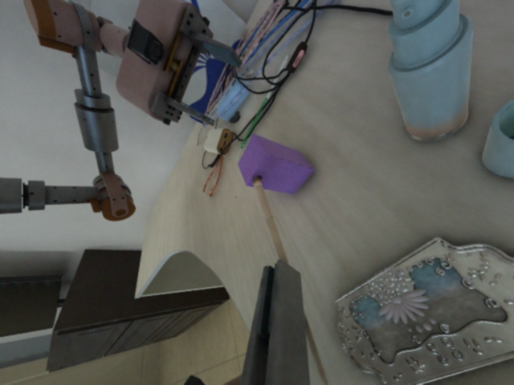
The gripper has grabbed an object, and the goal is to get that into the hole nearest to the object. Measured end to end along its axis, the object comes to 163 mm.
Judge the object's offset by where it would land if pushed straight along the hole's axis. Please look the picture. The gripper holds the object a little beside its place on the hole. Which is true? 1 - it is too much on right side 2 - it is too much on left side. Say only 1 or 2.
2
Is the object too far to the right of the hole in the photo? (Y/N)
N
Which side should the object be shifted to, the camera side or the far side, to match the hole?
The far side, 4.1 mm.
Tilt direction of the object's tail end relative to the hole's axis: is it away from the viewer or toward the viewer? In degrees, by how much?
8° away
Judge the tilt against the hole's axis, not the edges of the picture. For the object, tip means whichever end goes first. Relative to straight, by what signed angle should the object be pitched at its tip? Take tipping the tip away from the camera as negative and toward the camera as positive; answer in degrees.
-8°
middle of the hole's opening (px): [258, 179]
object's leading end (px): [255, 178]
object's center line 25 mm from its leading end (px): [261, 196]
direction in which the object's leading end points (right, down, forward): [-0.26, -0.81, 0.53]
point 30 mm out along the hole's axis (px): [267, 198]
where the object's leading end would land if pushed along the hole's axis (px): [255, 177]
